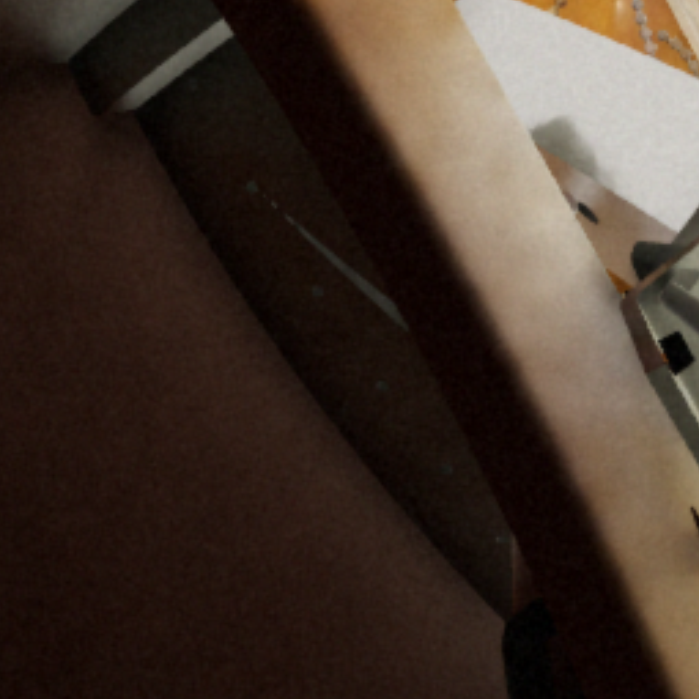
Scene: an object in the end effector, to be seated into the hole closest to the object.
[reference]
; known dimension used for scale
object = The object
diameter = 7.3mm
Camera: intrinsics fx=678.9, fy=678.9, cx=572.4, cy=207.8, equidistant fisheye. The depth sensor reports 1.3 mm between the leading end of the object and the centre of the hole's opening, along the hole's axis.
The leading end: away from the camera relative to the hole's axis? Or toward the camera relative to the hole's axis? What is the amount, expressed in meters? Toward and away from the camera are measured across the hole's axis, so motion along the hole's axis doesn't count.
Unclear from this view: probably between 0.0100 m toward and 0.0030 m away. A closer look or another angle would help.
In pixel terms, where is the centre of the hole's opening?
(586, 212)
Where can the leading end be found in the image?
(569, 200)
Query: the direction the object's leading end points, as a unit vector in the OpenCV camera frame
[0.71, -0.53, 0.46]
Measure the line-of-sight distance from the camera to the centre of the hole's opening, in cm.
18.7 cm
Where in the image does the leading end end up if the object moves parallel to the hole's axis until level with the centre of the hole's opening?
(572, 197)
